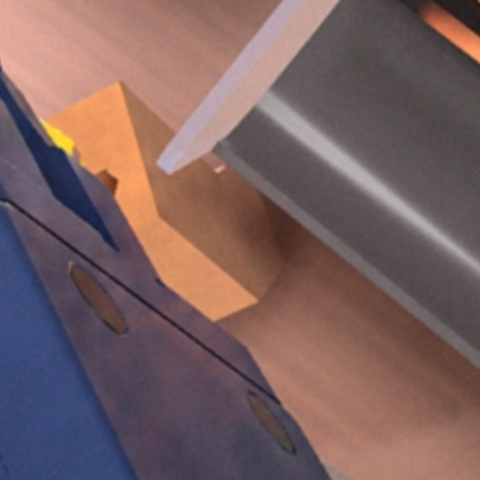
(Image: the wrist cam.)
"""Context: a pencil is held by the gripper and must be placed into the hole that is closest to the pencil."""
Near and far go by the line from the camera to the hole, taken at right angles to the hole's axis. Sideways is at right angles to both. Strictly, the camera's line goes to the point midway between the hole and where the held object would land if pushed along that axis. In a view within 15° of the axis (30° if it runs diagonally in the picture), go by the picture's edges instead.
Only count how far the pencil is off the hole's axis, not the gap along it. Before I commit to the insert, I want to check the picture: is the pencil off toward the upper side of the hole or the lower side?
It's off toward the upper side in the picture.

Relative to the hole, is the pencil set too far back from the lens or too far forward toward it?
Too far back from the lens, 5.8 mm.

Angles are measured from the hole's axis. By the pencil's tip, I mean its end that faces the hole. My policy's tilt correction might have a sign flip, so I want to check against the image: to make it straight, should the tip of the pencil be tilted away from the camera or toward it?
The tip should be tilted toward the camera.

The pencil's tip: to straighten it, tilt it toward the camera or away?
Toward, by 9.3°.

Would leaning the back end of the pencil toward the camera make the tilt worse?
Yes
